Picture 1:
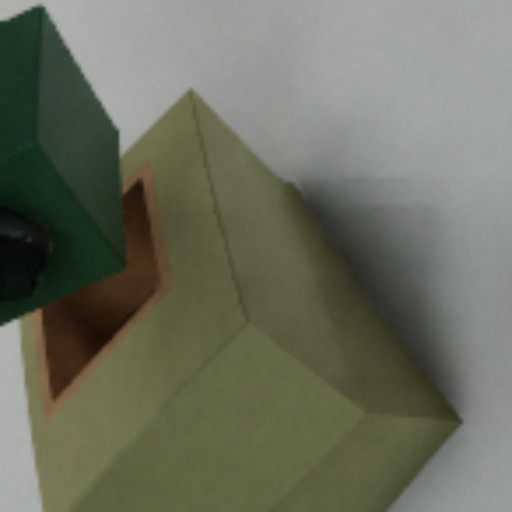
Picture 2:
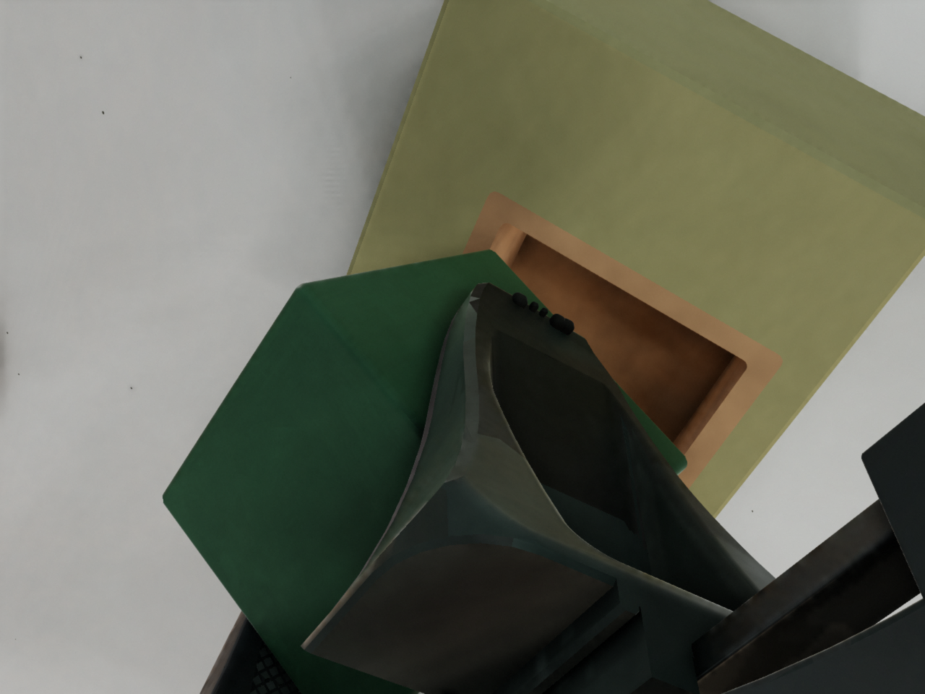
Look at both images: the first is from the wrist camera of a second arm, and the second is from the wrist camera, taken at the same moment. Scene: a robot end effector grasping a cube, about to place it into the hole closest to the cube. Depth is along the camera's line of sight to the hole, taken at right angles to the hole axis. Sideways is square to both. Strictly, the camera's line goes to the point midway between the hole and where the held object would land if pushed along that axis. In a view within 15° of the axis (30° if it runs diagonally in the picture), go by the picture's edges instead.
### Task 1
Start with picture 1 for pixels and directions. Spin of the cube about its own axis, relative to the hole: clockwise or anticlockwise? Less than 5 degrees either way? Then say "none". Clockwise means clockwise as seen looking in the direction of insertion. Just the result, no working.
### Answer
clockwise

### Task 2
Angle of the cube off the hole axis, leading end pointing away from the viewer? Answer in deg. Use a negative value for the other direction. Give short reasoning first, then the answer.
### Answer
If it were straight, the cube would be seen about 66° from end-on
It's seen about 51° from end-on
Its back end leans 66 - 51 = 15° toward the viewer, so its leading end points away from the viewer
So: 15

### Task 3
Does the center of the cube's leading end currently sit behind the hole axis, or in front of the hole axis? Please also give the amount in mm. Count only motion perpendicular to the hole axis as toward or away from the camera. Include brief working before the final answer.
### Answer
Picture 1: leading end at [53, 229], hole at [95, 285]
Picture 2: leading end at [506, 440], hole at [566, 390]
Let g be the gap along the axis, d the offset away from picture 1's camera, and s the offset downward in picture 1
s ≈ -4.1 mm
In picture 1 it looks 18.1 mm out along the axis: 0.89 g + 0.45 d = 18.1
In picture 2 it looks -3.8 mm across the axis (right is positive): 0.49 d + 0.87 s = -3.8
Solving: g = 20.6 mm, d = -0.5 mm
So: 0.5 mm in front

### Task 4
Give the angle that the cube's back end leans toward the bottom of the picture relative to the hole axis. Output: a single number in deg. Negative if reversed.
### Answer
-9
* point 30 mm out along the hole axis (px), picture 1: [21, 220]
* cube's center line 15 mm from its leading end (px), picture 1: [26, 193]
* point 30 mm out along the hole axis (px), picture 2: [507, 476]
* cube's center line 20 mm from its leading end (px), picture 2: [441, 472]
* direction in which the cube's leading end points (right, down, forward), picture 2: [0.56, -0.18, 0.81]
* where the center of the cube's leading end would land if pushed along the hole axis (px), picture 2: [546, 384]
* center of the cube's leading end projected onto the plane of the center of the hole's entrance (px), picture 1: [103, 273]

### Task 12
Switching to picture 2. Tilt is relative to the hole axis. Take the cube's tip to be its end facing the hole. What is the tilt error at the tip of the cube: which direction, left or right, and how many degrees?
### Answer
Right, 16°

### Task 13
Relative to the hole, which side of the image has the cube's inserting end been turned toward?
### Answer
Right
